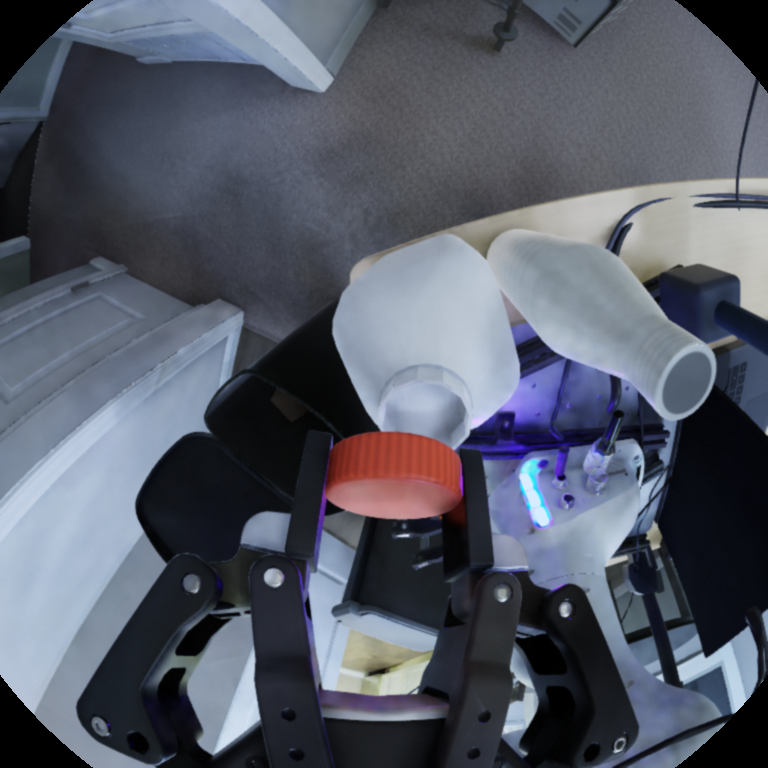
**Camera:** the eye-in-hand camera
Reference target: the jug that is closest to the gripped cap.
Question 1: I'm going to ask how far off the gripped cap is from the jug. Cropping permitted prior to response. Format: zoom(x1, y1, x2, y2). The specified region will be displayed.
zoom(260, 340, 490, 570)
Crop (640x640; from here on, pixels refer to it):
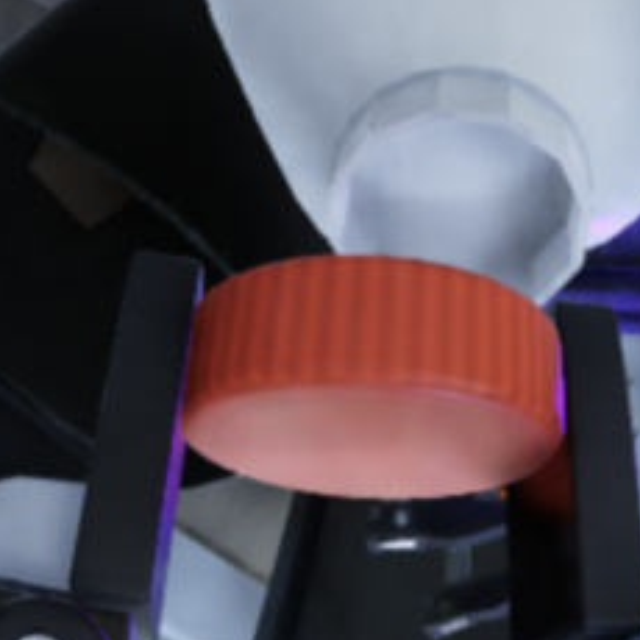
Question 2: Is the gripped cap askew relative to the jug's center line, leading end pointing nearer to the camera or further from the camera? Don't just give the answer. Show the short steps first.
Leading end at [374, 339]
10 mm back along its center line: [368, 425]
If it were straight, that would be at [362, 404]
The difference has a component of 26.1 px further from the camera
At about 6.62 px/mm, that's 26.1 / 6.62 = 3.9 mm
Its rear end leans asin(3.9 / 10) = 23° that way, so its leading end points nearer to the camera
Answer: Nearer
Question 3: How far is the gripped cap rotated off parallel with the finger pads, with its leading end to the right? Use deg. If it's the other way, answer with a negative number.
0
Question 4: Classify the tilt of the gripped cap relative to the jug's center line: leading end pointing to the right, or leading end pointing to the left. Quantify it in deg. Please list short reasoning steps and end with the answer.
Leading end at [374, 339]
10 mm back along its center line: [368, 425]
If it were straight, that would be at [362, 404]
The difference has a component of 8.0 px to the right
At about 9.85 px/mm, that's 8.0 / 9.85 = 0.8 mm
Its rear end leans asin(0.8 / 10) = 5° that way, so its leading end points to the left
Answer: Left, 5 degrees
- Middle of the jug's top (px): [459, 228]
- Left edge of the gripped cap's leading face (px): [192, 326]
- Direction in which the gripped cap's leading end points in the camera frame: [0.07, -0.79, 0.61]
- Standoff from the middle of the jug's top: 22.7 mm
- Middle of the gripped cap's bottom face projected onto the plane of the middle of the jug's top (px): [395, 221]
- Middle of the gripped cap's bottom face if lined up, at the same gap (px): [450, 347]
